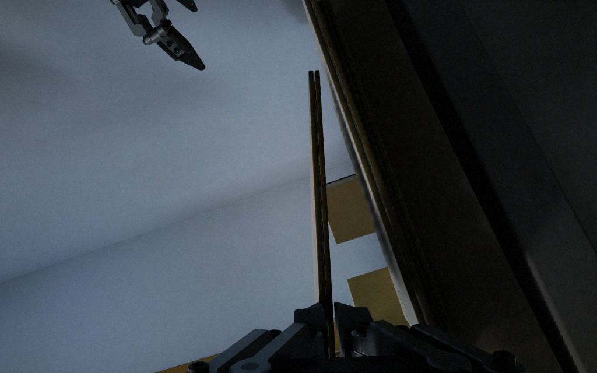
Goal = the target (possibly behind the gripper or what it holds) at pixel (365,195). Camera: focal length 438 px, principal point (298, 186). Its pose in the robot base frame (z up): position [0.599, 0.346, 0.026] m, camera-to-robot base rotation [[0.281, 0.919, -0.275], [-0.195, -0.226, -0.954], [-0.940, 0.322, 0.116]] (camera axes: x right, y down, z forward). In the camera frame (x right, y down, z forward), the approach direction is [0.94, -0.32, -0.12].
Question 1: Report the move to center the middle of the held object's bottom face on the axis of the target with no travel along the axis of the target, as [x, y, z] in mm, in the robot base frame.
[-31.4, -8.3, 0.0]

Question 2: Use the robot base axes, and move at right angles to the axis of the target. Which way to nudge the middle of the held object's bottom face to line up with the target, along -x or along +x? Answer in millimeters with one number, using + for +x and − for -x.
-31

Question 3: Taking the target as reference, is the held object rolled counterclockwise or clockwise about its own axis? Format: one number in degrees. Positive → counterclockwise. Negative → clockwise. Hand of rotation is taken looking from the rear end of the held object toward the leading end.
2

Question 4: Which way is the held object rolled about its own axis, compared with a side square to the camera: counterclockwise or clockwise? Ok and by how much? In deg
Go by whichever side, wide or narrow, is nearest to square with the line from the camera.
8° counterclockwise

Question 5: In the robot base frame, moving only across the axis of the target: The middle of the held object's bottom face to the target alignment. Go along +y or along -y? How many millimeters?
Hard to tell from this view: probably between 12 mm -y and 4 mm +y. A closer look or another angle would help.

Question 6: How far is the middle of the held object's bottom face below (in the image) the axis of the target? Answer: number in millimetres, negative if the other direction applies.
30

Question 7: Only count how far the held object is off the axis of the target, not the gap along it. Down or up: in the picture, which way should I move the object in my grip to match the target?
up

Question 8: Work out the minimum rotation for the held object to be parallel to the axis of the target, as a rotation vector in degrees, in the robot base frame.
[10, 14, 0]

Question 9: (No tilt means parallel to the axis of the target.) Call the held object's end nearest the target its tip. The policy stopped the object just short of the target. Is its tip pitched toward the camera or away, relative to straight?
Its tip is pitched away from the camera.

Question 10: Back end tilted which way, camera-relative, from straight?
Toward the camera.
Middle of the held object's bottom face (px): (323, 249)
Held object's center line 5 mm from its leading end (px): (316, 250)
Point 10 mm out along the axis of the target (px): (353, 199)
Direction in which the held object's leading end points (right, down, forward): [1.00, -0.04, -0.01]
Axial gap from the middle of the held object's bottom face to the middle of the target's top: 43 mm
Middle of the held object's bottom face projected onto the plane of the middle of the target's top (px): (378, 232)
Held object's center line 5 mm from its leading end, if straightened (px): (317, 251)
